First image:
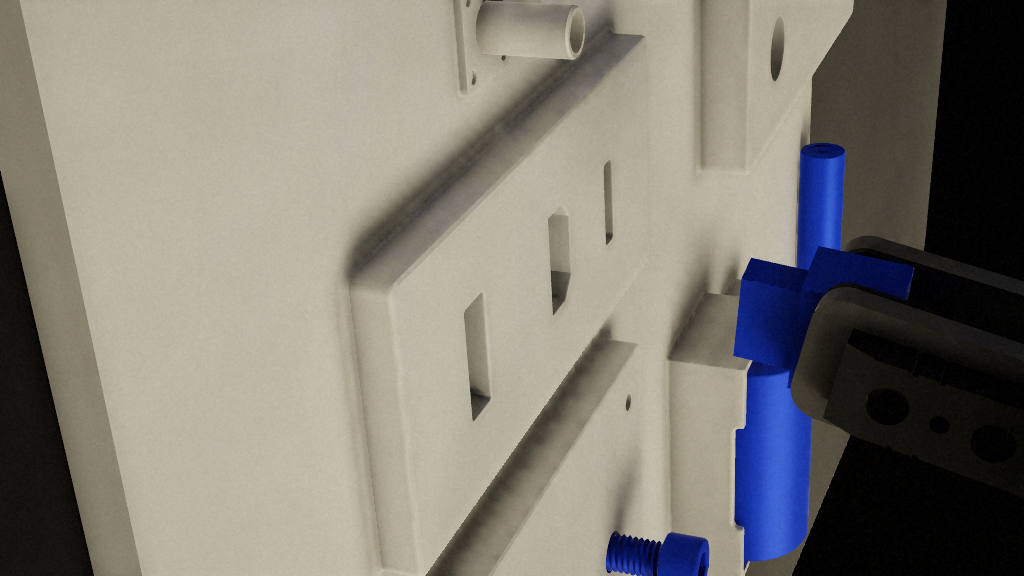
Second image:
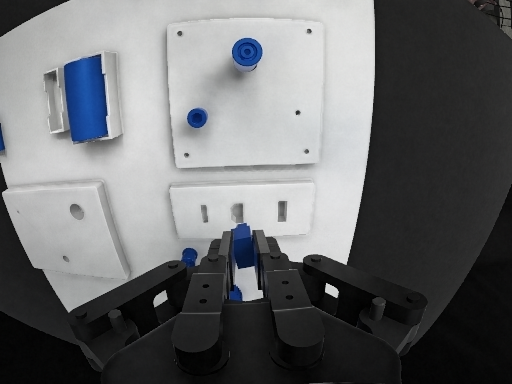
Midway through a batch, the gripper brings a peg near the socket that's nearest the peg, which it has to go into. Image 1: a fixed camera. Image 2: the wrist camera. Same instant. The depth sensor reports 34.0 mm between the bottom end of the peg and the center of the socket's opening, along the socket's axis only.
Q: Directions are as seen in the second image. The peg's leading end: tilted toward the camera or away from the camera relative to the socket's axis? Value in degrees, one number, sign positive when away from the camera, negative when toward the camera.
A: 7

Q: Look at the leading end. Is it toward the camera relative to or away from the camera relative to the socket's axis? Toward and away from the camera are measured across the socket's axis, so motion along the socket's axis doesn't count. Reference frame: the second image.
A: toward
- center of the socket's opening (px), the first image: x=561, y=256
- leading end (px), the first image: x=743, y=303
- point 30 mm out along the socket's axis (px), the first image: x=727, y=275
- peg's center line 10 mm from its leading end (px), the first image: x=802, y=317
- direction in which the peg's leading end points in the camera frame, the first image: [-0.93, -0.22, 0.30]
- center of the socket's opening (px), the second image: x=236, y=213
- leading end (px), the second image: x=243, y=234
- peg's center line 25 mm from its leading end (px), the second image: x=244, y=253
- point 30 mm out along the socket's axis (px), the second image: x=236, y=234
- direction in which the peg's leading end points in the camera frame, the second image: [-0.07, -0.30, 0.95]
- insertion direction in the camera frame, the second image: [-0.06, -0.41, 0.91]
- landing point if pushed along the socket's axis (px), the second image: x=242, y=210
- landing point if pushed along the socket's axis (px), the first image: x=552, y=280

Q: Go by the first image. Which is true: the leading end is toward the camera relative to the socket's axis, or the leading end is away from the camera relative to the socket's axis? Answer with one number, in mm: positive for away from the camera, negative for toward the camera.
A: -3

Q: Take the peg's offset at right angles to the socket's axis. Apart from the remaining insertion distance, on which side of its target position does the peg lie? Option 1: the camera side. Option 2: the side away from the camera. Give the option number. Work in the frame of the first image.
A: 1

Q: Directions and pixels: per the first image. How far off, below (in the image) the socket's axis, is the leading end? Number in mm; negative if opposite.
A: 4
